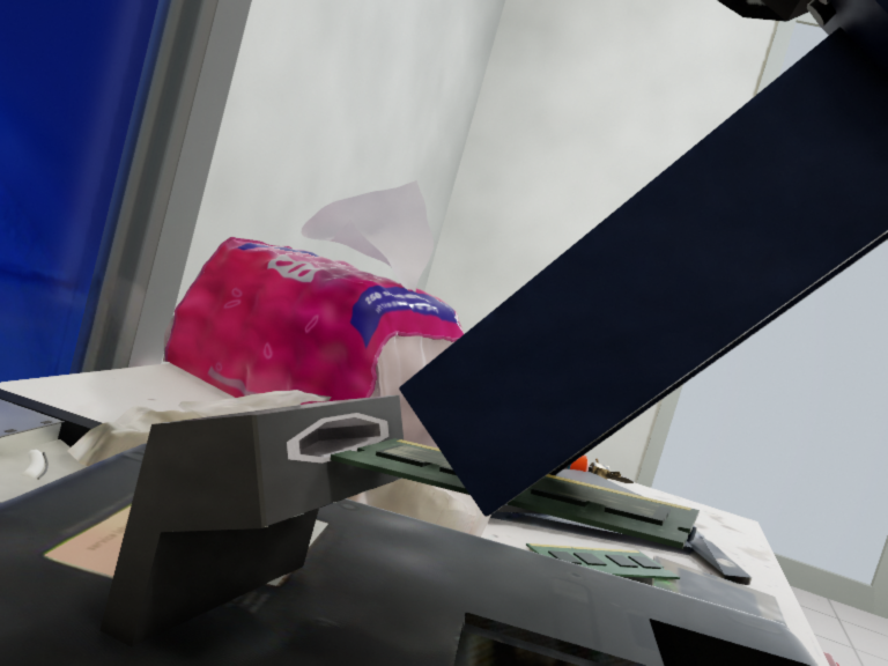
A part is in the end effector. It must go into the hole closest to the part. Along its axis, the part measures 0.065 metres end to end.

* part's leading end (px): (364, 448)
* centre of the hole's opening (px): (343, 436)
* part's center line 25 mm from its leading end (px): (479, 476)
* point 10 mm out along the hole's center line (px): (389, 432)
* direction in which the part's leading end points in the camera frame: [-0.92, -0.17, 0.36]
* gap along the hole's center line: 1.1 mm
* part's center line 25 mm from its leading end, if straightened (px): (480, 440)
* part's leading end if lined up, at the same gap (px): (348, 435)
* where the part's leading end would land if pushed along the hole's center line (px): (360, 448)

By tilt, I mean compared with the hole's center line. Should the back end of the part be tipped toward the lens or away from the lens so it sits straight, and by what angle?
Toward the lens, 2°

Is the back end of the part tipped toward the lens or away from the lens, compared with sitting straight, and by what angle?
Away from the lens, 2°

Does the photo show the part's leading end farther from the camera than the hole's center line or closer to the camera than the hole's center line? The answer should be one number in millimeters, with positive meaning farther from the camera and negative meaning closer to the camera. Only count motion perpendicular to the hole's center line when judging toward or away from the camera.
6.8

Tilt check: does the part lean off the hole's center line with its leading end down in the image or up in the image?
up

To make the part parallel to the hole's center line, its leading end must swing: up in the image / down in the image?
down
